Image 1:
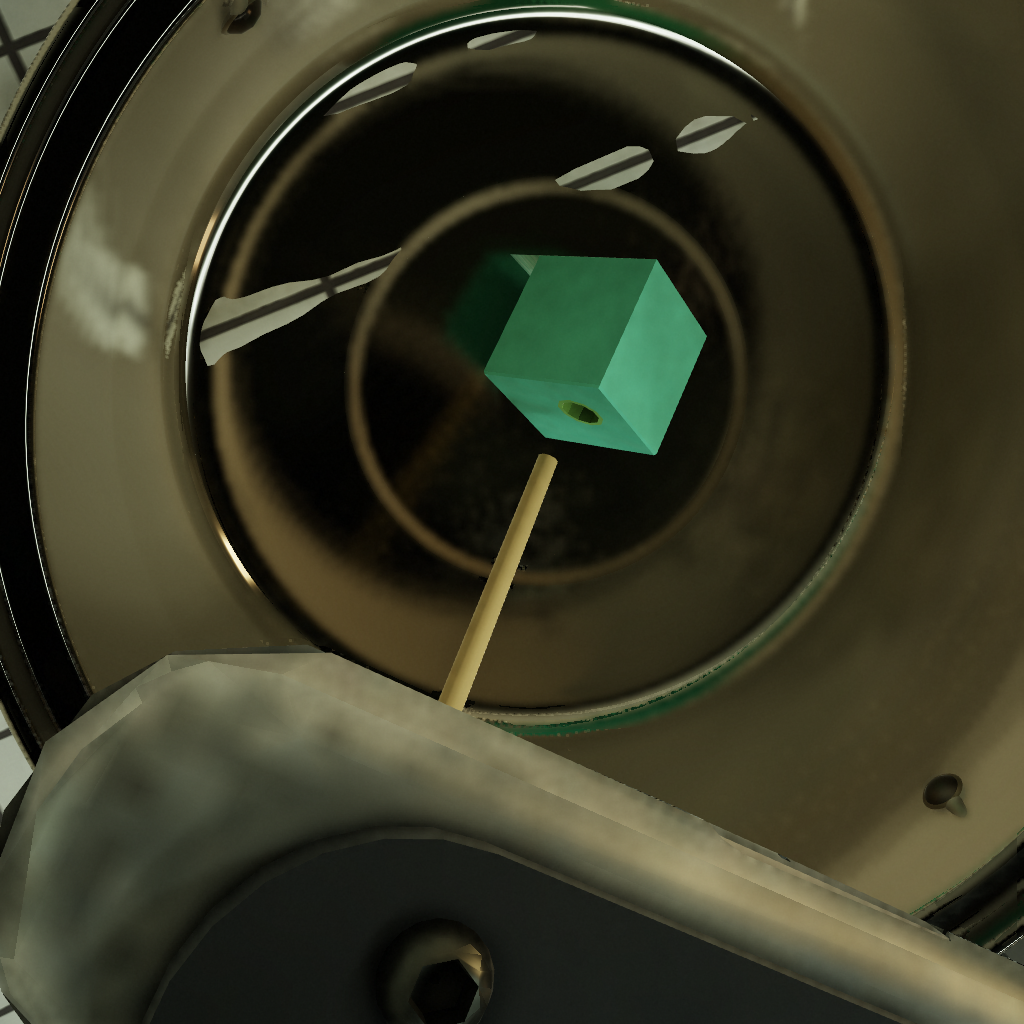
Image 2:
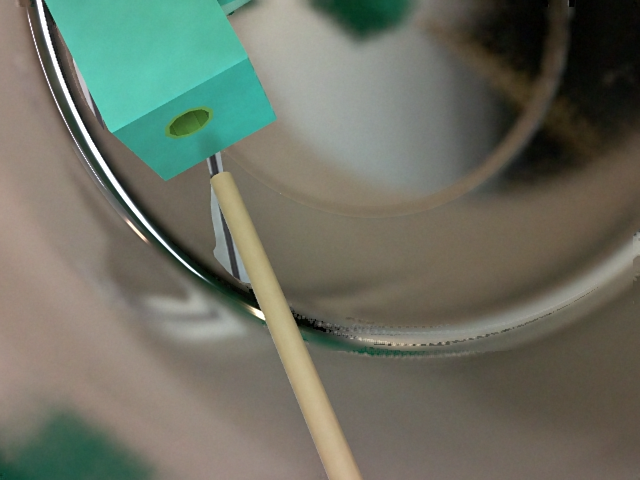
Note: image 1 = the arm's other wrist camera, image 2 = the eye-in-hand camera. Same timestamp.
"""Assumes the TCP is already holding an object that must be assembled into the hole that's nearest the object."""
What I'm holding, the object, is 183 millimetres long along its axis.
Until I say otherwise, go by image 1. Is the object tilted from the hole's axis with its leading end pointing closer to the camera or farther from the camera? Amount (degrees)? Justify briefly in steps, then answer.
If it were straight, the object would be seen about 72° from end-on
It's seen about 64° from end-on
Its back end leans 72 - 64 = 8° closer to the camera, so its leading end points farther from the camera
So: farther, 8°
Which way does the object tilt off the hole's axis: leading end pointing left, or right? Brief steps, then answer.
Leading end at (547, 459)
50 mm back along its center line: (461, 678)
If it were straight, that would be at (447, 678)
The difference has a component of 12.2 px right
At about 5.14 px/mm, that's 12.2 / 5.14 = 2.4 mm
Its back end leans asin(2.4 / 50) = 3° that way, so its leading end points left
So: left
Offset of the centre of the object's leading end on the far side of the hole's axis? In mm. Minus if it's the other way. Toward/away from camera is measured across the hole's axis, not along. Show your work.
Image 1: leading end at (547, 459), hole at (580, 412)
Image 2: leading end at (220, 178), hole at (189, 122)
Let g be the gap along the axis, d the offset away from image 1's camera, and s the offset to the right in image 1
s ≈ -2.1 mm
In image 1 it looks 11.6 mm out along the axis: 0.93 g + 0.36 d = 11.6
In image 2 it looks 0.4 mm across the axis (right is positive): 0.83 d + 0.56 s = 0.4
Solving: g = 11.7 mm, d = 1.9 mm
So: 1.9
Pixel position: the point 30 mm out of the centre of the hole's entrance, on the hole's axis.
(522, 539)
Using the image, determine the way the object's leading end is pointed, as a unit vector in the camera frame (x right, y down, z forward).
[0.35, -0.86, 0.38]
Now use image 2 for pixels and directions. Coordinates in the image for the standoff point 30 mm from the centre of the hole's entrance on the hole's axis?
(260, 258)
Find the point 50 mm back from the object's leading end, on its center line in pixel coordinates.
(324, 426)
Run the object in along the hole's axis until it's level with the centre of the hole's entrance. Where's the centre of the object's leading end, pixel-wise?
(194, 127)
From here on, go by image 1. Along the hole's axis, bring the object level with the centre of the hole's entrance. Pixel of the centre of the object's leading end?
(569, 411)
